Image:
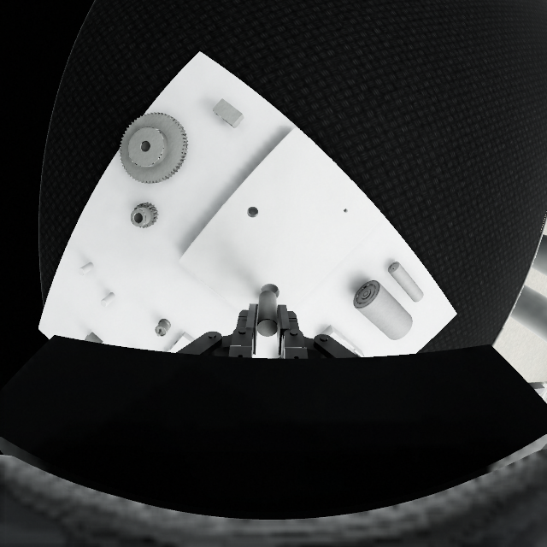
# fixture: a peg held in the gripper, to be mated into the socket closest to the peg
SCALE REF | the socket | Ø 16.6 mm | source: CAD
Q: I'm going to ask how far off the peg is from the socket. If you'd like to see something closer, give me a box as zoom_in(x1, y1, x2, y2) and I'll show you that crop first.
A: zoom_in(220, 250, 320, 350)
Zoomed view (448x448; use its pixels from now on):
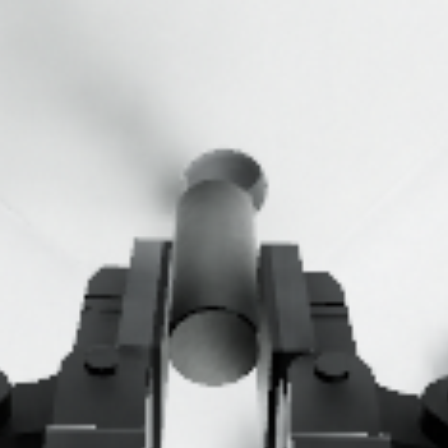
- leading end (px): [215, 213]
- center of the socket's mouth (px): [224, 188]
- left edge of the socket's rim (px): [181, 189]
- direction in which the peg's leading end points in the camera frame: [-0.01, -0.36, 0.93]
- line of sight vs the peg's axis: 27°
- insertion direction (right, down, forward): [-0.02, -0.35, 0.94]
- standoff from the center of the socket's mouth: 0.9 mm
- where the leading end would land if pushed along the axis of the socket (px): [215, 211]
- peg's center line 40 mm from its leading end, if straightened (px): [216, 317]
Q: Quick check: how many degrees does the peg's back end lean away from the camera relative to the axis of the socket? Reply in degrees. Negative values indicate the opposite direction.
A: +1
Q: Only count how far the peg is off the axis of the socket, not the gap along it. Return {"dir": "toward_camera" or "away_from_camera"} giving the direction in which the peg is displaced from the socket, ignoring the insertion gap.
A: {"dir": "away_from_camera"}
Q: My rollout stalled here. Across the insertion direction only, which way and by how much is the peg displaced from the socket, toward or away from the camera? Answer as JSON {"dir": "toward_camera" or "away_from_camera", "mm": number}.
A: {"dir": "away_from_camera", "mm": 5.1}
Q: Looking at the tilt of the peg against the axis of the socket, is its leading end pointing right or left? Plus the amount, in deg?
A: right, 1°
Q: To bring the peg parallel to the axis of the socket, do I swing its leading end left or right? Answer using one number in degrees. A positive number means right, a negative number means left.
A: -1
